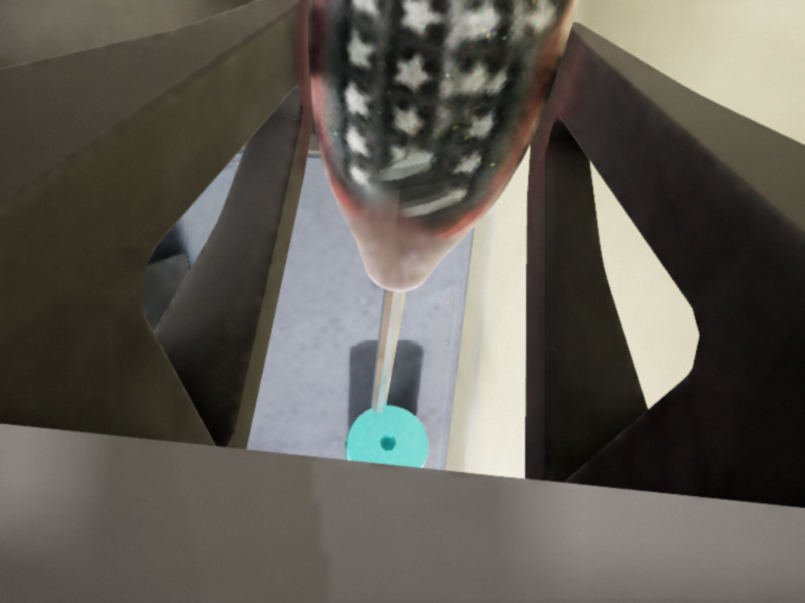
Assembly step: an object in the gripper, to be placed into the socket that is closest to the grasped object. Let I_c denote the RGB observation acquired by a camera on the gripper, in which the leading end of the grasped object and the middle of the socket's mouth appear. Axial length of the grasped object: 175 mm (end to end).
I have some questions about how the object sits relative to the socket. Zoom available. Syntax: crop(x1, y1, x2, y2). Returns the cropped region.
crop(300, 330, 430, 460)
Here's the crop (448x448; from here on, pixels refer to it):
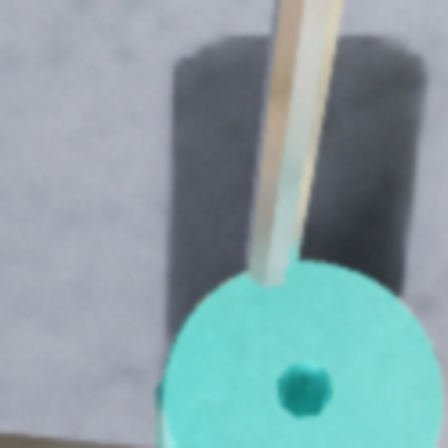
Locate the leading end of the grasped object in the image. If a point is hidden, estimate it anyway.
(270, 267)
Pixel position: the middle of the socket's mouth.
(304, 389)
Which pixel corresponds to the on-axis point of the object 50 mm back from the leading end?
(304, 40)
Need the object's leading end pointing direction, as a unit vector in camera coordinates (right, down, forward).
[-0.09, 0.51, 0.85]
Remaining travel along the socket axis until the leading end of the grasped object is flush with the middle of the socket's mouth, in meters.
0.0268 m
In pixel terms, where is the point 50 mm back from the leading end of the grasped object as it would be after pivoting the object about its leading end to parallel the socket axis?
(301, 4)
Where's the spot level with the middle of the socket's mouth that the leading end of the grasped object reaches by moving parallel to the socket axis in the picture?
(258, 368)
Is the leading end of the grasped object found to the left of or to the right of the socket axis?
left
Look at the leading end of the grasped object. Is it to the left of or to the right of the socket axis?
left
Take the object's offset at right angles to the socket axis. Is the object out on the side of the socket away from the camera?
Yes
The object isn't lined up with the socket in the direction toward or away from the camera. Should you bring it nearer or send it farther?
Nearer
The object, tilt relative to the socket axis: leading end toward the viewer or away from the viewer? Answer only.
away
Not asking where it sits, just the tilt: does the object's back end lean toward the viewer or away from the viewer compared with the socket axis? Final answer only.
toward
